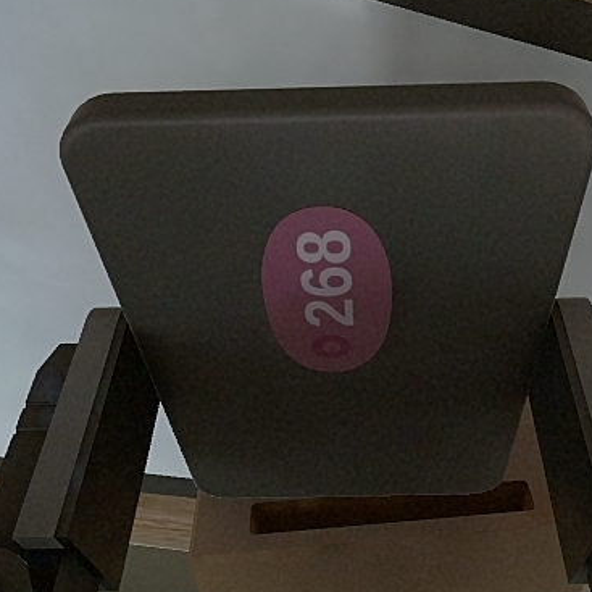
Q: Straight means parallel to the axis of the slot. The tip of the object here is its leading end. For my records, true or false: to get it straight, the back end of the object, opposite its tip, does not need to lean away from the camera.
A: False
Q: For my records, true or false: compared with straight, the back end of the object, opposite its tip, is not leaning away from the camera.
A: True
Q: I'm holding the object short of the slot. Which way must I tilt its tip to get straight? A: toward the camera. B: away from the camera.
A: A
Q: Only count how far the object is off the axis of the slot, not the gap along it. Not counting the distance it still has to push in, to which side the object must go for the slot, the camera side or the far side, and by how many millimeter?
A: To the far side, 3.6 mm.
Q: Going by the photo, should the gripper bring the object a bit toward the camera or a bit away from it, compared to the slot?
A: A bit away from the camera, 3.6 mm.
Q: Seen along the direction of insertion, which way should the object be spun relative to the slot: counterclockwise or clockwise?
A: It should be spun counterclockwise.
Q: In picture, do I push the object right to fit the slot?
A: Yes
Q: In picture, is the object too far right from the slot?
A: No
